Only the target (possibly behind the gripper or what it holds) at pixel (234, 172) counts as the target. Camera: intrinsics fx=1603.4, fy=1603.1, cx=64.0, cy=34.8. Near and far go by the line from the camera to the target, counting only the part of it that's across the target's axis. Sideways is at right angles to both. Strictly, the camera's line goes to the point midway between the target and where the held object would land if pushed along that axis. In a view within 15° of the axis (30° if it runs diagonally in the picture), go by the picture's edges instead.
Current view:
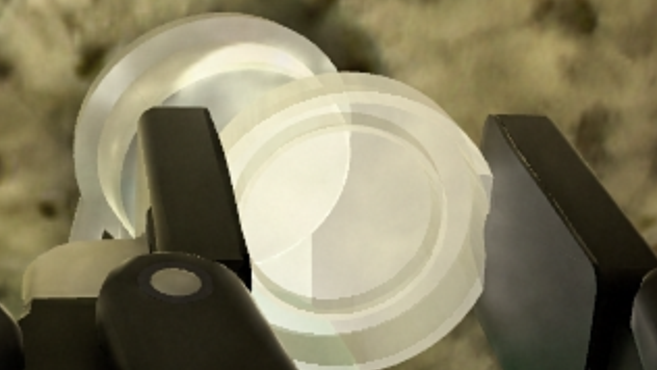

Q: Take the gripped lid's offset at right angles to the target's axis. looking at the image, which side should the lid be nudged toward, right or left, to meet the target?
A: left

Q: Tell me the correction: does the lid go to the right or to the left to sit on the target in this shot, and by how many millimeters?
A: To the left, 6.3 millimeters

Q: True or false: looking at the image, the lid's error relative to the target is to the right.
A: True

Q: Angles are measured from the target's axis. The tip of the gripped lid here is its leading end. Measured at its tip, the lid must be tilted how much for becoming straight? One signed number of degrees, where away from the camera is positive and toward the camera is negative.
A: -8°

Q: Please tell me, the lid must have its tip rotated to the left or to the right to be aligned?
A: To the left.

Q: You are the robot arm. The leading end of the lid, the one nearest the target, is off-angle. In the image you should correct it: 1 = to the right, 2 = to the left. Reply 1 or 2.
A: 2

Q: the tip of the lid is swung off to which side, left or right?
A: right

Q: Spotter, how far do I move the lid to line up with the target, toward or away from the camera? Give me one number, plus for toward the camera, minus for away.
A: +7.1 mm

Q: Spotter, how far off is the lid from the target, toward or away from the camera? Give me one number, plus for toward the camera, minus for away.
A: -7.1 mm
